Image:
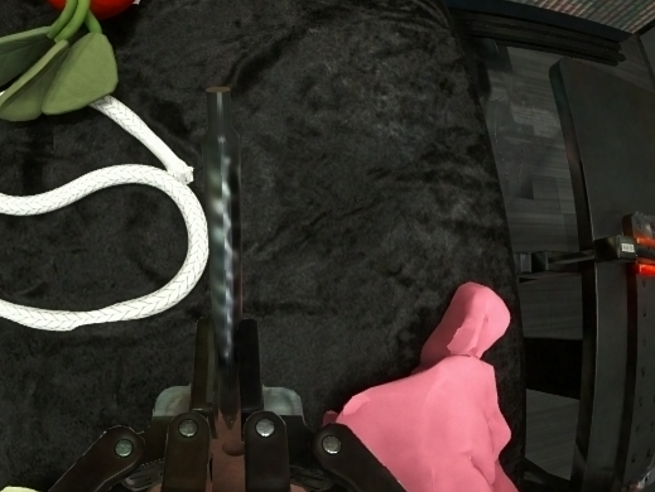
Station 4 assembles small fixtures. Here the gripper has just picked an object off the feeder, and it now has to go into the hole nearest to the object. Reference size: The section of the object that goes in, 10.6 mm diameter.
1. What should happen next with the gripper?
Swing the object's rear end 3.6 deg to the right and 20.8 deg further from the camera, pivoting on its leading end. Move the object 3.1 mm to the right and 4.1 mm further from the camera. Then slide it straight in.
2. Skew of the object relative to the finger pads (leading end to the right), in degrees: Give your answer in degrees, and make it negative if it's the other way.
-0.7
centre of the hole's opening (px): (234, 448)
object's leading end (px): (230, 428)
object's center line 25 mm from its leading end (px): (229, 394)
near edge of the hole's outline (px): (233, 456)
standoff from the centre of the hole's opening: 14.5 mm
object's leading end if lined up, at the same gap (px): (237, 423)
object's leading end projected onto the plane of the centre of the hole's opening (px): (227, 453)
